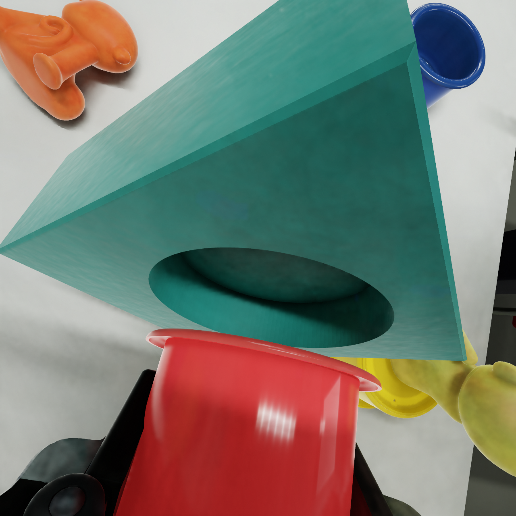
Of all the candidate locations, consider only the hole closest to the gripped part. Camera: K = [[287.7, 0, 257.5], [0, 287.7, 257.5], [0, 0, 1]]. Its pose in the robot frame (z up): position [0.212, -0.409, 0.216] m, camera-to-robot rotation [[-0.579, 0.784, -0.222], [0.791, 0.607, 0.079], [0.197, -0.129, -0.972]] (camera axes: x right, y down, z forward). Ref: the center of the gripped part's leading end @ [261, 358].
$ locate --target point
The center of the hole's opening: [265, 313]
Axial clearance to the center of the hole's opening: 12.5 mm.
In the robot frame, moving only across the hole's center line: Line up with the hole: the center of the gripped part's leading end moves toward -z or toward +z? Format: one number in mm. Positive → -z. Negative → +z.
-6
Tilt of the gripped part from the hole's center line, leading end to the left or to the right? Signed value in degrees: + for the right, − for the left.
+2
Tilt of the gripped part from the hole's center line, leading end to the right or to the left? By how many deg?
right, 2°
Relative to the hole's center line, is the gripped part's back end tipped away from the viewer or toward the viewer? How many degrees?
away, 5°
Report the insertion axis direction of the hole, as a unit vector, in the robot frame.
[-0.87, -0.34, -0.35]
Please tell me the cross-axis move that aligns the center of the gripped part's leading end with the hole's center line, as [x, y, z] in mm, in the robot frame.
[-1.2, -3.2, 6.1]
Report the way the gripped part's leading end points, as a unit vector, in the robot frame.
[-0.90, -0.34, -0.26]
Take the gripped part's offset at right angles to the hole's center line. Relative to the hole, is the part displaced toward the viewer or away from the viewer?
Away from the viewer
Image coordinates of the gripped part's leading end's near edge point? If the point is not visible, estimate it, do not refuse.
[264, 337]
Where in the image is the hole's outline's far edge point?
[261, 342]
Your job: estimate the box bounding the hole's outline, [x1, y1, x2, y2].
[149, 247, 394, 348]
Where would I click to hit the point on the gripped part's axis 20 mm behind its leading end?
[247, 430]
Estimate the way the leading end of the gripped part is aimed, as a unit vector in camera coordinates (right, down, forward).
[0.20, -0.88, 0.43]
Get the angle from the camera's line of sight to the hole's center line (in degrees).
70°
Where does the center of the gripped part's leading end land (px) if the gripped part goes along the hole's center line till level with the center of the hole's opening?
[267, 320]
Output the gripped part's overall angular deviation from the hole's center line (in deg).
5°
